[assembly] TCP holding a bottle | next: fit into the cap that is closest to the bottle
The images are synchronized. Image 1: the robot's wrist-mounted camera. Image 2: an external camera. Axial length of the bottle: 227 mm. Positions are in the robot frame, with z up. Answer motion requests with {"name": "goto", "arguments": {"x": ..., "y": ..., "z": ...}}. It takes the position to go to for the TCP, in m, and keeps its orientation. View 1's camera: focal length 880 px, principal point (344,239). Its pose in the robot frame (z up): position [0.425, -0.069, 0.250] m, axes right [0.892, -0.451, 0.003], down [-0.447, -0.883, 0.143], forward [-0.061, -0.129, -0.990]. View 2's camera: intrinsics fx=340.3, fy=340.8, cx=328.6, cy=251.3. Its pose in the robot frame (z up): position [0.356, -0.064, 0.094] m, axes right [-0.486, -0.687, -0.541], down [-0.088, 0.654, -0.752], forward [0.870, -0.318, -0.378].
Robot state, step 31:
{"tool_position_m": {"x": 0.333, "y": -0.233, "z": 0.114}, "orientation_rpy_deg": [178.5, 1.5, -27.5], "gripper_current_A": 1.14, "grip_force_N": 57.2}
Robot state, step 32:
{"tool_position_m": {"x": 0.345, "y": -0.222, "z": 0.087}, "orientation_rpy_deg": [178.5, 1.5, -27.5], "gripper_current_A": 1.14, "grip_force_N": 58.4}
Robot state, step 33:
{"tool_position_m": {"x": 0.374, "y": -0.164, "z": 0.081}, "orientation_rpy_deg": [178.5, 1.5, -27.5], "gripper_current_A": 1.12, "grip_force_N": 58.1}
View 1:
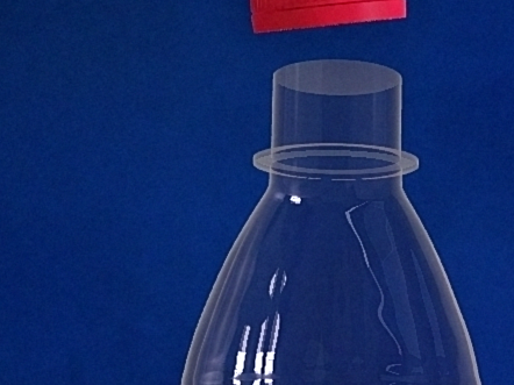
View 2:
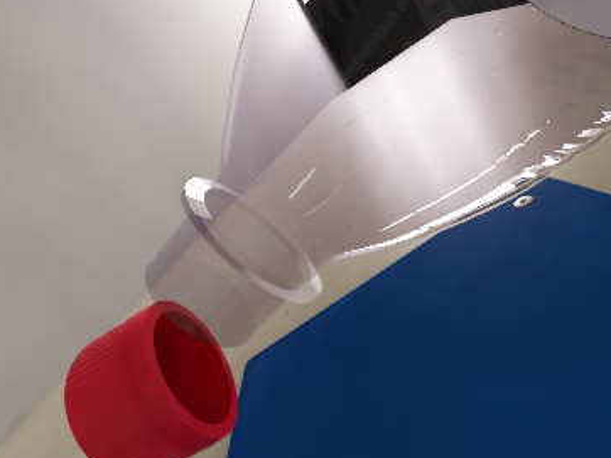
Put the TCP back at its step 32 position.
{"name": "goto", "arguments": {"x": 0.345, "y": -0.222, "z": 0.087}}
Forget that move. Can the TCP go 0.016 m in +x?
{"name": "goto", "arguments": {"x": 0.390, "y": -0.164, "z": 0.081}}
